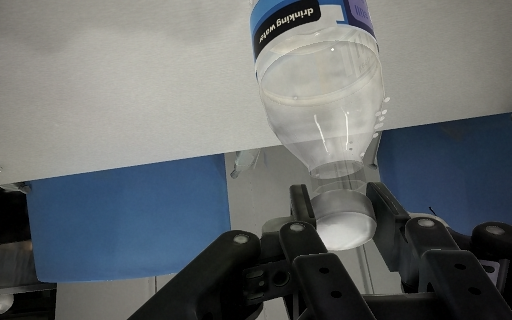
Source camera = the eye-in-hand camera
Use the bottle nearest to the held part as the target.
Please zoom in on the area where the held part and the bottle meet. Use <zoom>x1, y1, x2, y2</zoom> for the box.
<zoom>240, 130, 380, 270</zoom>
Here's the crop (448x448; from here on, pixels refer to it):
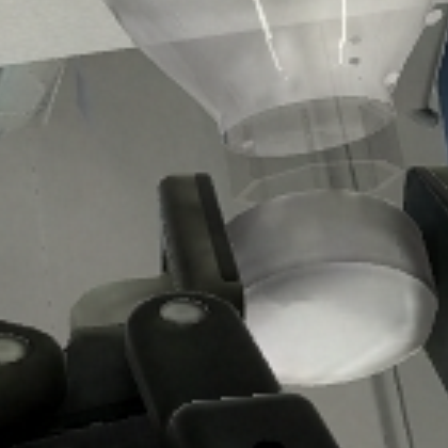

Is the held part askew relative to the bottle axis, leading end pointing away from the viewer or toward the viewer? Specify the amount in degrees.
away, 23.3°

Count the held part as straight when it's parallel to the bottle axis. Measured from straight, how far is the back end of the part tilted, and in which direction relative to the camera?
23.3°, toward the camera

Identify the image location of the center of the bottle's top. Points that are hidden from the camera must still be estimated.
(318, 186)

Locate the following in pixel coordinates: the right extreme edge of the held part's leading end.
(422, 236)

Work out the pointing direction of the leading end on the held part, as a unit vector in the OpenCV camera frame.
[-0.01, -0.73, 0.69]

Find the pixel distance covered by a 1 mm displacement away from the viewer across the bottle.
1.8

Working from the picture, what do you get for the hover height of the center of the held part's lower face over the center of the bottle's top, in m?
0.0105 m

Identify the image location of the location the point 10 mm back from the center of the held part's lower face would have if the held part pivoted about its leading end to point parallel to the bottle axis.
(324, 327)

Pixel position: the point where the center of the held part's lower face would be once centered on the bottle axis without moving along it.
(332, 258)

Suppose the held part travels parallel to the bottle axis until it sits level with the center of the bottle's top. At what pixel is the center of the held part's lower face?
(297, 180)

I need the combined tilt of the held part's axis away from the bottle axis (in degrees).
23.4°
